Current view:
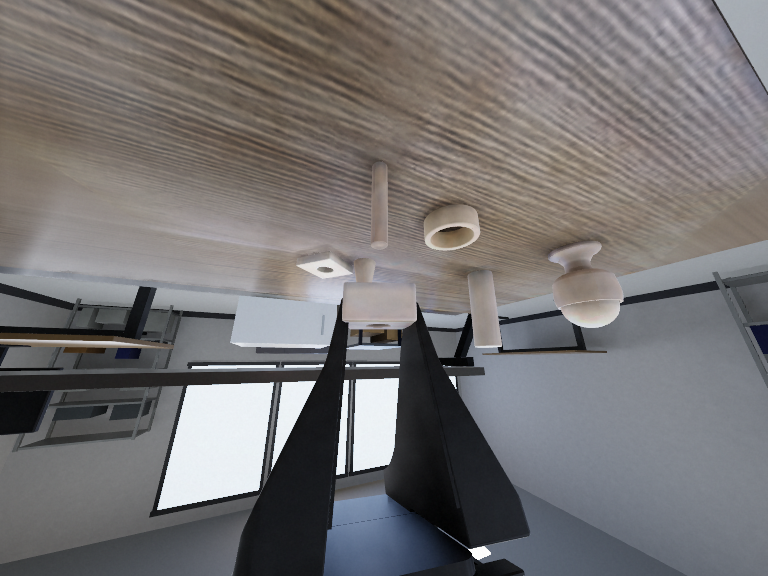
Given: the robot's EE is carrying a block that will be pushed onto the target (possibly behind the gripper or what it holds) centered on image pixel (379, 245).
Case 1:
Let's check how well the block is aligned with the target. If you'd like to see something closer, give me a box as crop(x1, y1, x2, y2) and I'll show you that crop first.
crop(320, 220, 450, 350)
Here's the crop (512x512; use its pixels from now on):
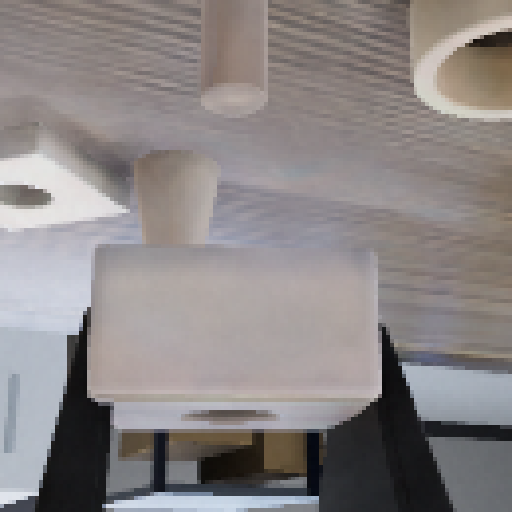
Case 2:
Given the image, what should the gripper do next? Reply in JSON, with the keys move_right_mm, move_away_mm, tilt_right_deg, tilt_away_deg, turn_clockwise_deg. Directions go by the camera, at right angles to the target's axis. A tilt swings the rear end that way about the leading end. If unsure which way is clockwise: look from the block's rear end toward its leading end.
{"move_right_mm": 0.1, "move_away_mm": 0.4, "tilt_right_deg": 0, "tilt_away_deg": -1, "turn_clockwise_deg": 0}
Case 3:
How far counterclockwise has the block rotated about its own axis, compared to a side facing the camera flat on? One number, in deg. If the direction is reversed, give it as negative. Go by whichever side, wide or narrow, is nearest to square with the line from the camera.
-2.3
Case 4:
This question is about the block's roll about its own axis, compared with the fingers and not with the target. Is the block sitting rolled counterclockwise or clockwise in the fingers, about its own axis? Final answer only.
Counterclockwise
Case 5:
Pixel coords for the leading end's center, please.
(231, 283)
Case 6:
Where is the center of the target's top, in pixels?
(233, 102)
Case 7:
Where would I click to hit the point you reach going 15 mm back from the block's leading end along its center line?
(232, 409)
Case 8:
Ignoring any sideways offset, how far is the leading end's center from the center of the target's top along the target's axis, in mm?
24.3 mm
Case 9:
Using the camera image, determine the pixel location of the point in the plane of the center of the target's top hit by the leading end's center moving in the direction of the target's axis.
(232, 100)
